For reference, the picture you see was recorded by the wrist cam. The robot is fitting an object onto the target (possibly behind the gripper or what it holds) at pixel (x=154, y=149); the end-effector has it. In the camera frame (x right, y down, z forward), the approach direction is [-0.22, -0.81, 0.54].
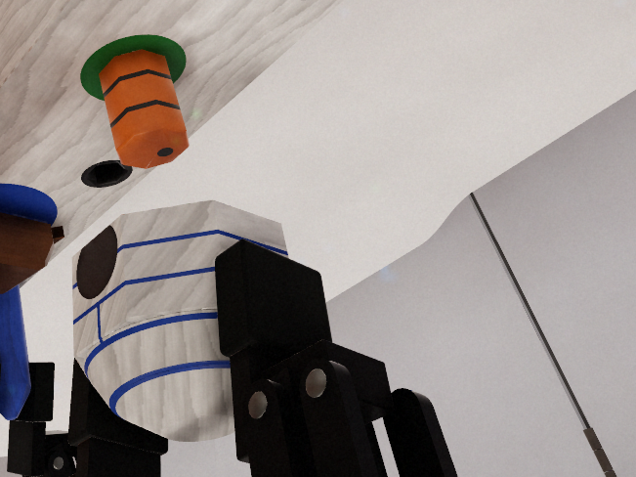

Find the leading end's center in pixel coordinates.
(181, 259)

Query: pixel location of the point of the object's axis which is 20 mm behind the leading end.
(194, 363)

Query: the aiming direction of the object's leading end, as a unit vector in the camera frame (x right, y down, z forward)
[-0.10, -0.77, 0.63]

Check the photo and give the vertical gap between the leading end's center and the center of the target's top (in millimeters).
25.9 mm

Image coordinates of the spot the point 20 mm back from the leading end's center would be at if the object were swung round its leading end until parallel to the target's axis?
(208, 365)

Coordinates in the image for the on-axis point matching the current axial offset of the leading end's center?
(183, 264)

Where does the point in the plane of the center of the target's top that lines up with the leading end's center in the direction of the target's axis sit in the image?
(152, 144)

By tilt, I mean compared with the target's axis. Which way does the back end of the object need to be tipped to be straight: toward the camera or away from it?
The back end needs to be tipped away from the camera.

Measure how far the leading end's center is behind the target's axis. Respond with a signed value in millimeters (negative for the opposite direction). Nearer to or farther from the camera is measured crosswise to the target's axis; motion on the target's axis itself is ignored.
-2.2

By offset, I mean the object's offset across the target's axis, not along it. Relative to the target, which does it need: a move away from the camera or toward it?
away

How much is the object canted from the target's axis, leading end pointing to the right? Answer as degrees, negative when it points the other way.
+7

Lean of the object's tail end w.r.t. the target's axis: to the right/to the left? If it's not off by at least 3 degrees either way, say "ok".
left
